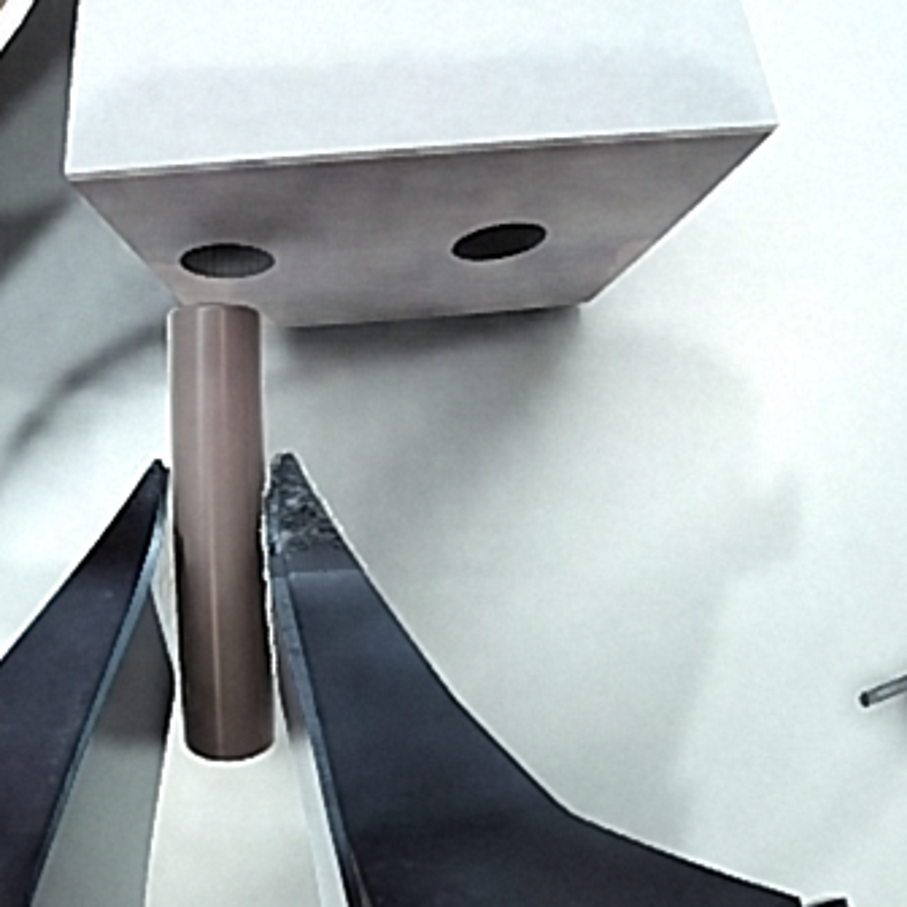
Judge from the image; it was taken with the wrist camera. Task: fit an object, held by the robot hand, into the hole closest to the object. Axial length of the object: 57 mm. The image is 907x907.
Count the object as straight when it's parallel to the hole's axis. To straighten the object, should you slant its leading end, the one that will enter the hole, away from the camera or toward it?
away
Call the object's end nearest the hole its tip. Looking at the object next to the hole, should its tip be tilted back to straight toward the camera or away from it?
Its tip should be tilted back away from the camera.
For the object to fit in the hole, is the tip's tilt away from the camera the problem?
No
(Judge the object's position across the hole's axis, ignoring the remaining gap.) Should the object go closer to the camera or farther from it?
Farther
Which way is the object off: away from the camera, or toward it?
toward
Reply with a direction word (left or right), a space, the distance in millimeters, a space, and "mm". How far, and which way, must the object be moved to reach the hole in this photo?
right 1.8 mm
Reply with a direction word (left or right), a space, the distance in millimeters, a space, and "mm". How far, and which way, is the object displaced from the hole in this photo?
left 1.8 mm
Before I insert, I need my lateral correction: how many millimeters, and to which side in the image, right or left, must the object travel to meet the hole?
1.8 mm, right
